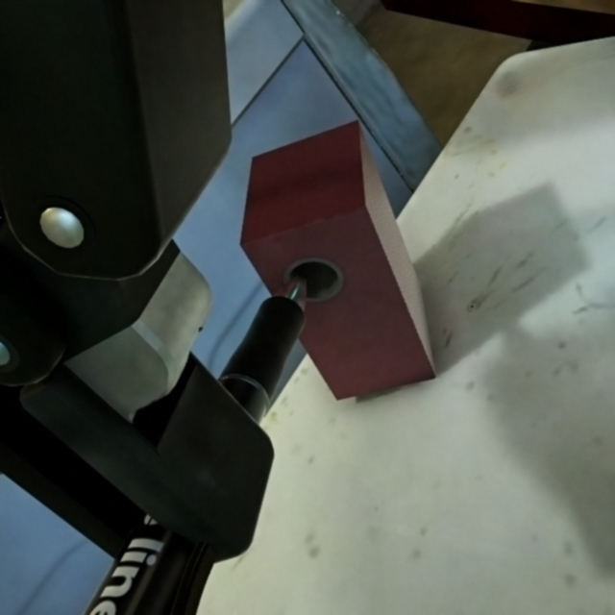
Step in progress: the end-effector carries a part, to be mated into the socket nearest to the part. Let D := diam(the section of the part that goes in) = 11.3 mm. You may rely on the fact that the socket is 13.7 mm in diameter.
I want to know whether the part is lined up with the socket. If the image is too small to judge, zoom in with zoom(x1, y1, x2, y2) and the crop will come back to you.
zoom(100, 150, 380, 430)
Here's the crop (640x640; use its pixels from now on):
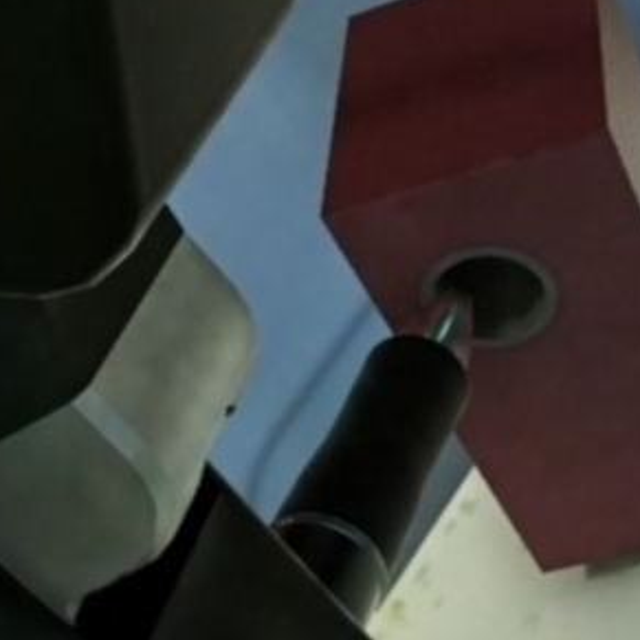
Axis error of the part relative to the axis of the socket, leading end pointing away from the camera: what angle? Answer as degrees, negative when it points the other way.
16.8
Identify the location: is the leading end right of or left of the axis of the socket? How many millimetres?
left, 3.5 mm
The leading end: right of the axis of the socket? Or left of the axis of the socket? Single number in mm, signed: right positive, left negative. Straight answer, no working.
-3.5
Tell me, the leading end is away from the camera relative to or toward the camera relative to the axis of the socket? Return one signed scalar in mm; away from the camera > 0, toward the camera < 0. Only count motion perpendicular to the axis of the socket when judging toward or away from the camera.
-5.0
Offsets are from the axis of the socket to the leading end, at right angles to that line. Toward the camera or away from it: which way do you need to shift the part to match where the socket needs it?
Away
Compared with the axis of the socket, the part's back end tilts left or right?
left
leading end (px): (458, 299)
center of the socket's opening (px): (488, 299)
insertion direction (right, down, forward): [0.02, -0.72, 0.70]
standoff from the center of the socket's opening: 5.4 mm
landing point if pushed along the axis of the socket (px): (459, 267)
